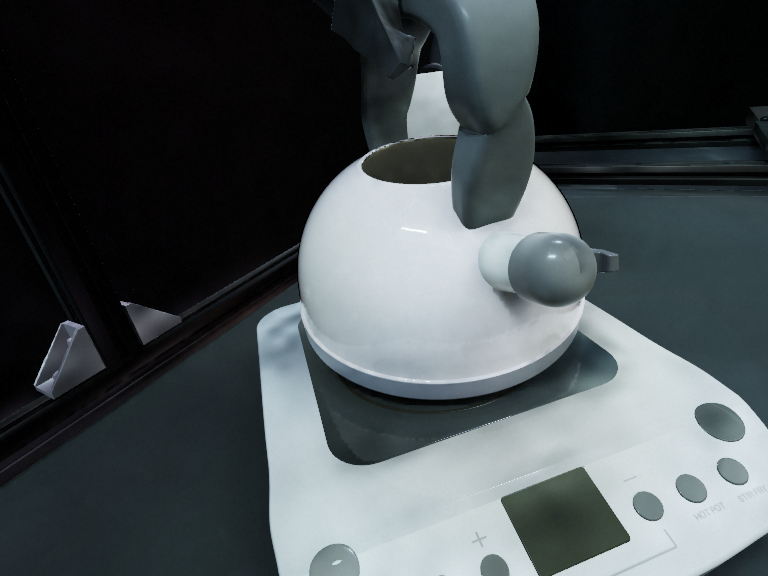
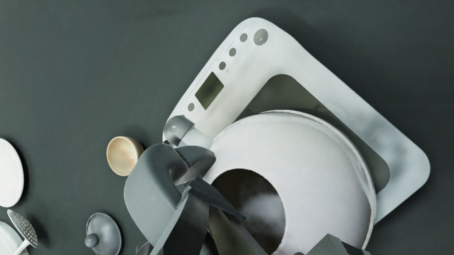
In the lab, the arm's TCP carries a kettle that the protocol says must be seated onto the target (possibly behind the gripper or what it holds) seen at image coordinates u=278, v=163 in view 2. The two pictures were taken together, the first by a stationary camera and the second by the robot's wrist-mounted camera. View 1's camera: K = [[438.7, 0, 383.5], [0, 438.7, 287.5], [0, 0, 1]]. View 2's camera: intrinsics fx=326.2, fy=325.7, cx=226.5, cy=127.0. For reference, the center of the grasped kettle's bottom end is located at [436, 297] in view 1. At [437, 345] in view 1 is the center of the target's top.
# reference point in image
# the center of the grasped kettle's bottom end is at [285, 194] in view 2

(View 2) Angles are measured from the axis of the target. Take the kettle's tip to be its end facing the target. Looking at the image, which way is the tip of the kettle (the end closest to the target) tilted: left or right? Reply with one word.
right
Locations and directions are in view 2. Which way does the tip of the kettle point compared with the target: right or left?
Right
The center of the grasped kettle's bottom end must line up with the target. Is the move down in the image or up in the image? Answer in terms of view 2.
Up
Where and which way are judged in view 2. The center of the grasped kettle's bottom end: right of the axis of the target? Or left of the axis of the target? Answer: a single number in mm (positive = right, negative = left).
9
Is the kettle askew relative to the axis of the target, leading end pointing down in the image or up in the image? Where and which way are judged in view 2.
Down
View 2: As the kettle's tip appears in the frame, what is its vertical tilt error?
Tip tilted down
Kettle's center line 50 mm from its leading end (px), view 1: [431, 198]
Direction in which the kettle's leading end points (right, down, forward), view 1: [0.11, 0.82, 0.57]
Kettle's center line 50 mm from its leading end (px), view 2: [255, 208]
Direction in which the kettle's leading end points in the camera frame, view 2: [0.52, 0.00, 0.86]
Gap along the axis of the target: 12 mm
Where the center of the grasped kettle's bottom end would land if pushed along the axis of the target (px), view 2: [289, 189]
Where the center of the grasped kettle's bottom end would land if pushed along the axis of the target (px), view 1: [438, 318]
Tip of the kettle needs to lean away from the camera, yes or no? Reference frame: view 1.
No
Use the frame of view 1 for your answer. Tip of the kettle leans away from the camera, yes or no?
Yes
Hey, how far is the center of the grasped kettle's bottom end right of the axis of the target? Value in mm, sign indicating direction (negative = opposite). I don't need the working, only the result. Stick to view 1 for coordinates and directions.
2
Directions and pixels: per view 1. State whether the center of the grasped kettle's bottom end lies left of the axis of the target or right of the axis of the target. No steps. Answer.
Right
